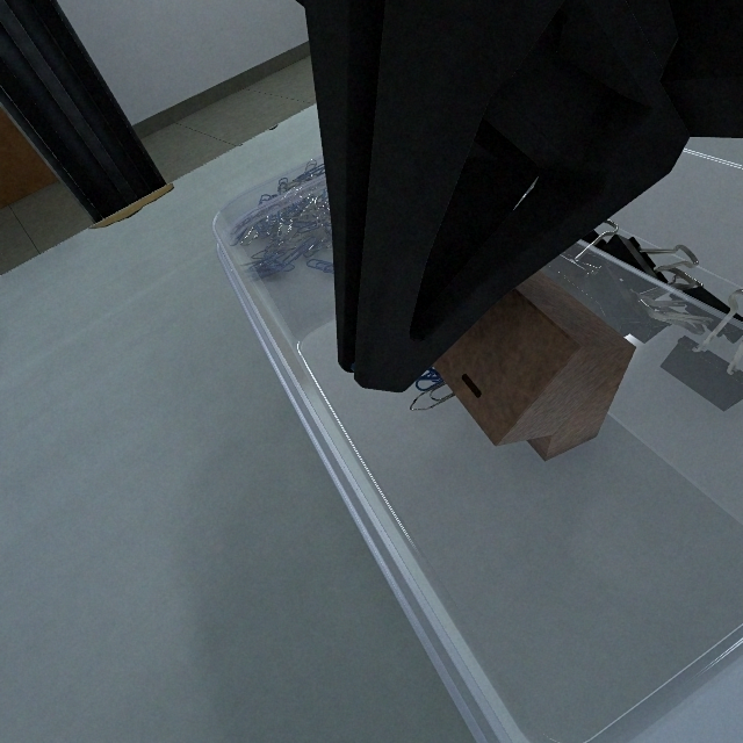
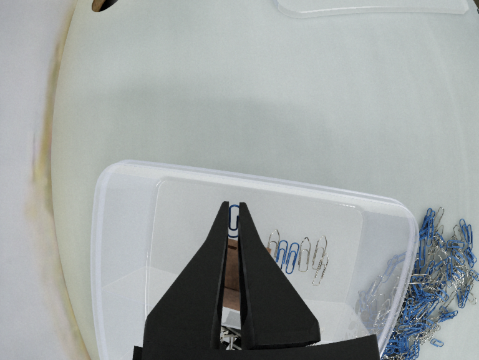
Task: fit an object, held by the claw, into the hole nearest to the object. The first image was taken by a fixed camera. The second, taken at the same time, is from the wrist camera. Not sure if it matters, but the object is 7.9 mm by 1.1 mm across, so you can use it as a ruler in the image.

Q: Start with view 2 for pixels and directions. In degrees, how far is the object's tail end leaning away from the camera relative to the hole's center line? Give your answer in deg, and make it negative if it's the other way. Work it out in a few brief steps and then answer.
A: If it were straight, the object would be seen about 41° from end-on
It's seen about 37° from end-on
Its tail end leans 41 - 37 = 4° toward the camera, so its leading end points away from the camera
Final answer: -4
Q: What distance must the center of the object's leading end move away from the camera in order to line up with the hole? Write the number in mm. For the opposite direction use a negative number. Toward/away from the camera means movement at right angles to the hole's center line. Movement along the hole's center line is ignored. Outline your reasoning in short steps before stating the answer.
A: View 2: leading end at [233, 237], hole at [230, 247]
View 1: leading end at [437, 372], hole at [471, 385]
Let g be the gap along the axis, d the offset away from view 2's camera, and s the offset to the right in view 2
s ≈ 1.6 mm
In view 2 it looks 5.7 mm out along the axis: 0.63 g + 0.78 d - 0.01 s = 5.7
In view 1 it looks -4.1 mm across the axis (down is positive): 0.85 d - 0.52 s = -4.1
Solving: g = 13.8 mm, d = -3.8 mm
Final answer: 3.8
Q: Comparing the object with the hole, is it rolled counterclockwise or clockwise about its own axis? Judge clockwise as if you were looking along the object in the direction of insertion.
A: counterclockwise
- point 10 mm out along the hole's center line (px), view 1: [447, 387]
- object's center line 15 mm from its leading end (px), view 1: [396, 371]
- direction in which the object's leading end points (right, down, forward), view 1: [0.80, 0.03, 0.60]
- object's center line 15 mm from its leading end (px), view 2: [233, 221]
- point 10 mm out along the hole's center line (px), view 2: [230, 237]
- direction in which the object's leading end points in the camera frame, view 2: [-0.04, 0.78, 0.63]
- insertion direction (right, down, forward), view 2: [-0.05, 0.82, 0.57]
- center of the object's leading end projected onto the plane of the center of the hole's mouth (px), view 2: [232, 251]
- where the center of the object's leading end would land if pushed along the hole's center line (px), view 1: [471, 371]
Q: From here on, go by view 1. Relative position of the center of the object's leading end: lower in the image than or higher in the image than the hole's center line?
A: higher
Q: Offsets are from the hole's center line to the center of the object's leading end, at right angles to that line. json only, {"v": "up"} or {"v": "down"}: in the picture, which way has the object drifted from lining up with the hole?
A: {"v": "up"}
